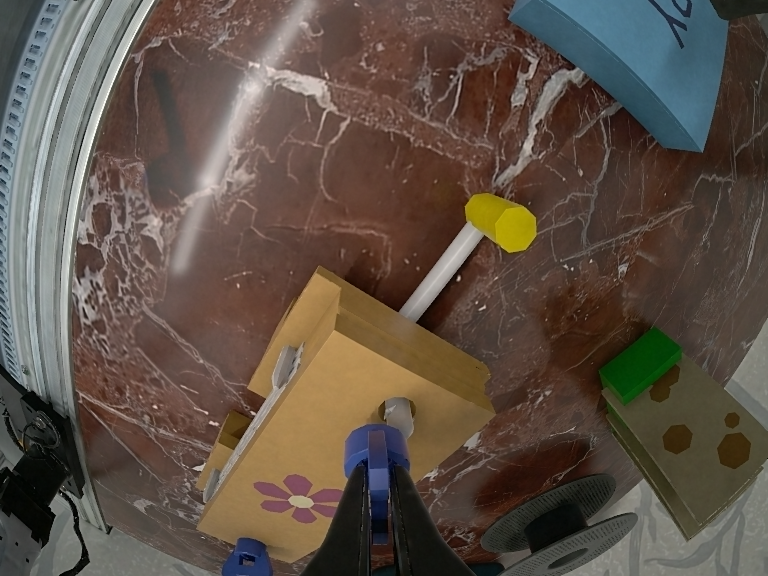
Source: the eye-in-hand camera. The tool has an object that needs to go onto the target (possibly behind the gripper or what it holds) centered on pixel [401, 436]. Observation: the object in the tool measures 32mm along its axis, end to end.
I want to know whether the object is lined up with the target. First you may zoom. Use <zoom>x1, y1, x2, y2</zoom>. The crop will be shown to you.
<zoom>320, 390, 460, 530</zoom>
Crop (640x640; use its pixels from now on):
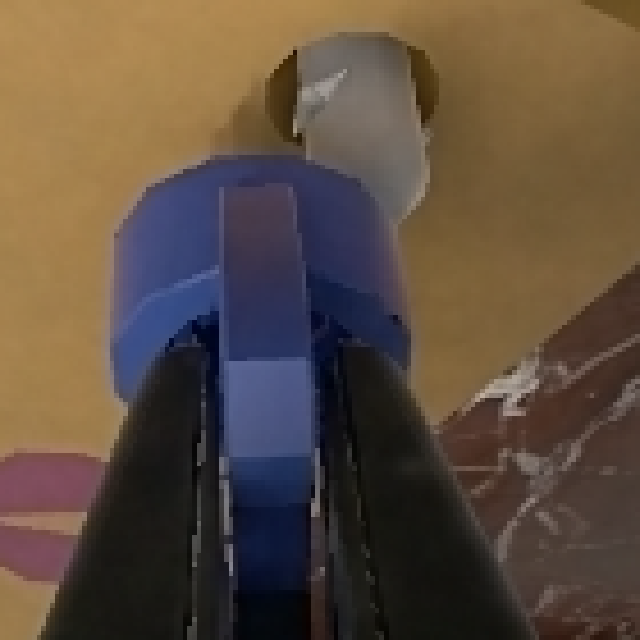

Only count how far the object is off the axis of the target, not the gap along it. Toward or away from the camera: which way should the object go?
Toward the camera

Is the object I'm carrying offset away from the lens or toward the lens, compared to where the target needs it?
It's offset away from the lens.

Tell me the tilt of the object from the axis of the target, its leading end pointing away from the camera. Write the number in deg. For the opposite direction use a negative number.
5

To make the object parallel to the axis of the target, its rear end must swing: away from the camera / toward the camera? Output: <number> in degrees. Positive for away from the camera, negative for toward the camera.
5

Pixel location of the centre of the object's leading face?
[255, 252]

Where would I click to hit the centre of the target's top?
[372, 213]

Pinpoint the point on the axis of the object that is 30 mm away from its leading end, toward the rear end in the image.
[272, 573]

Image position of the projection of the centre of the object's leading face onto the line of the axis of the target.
[374, 223]

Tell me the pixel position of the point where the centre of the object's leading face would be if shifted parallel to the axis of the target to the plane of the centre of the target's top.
[255, 241]
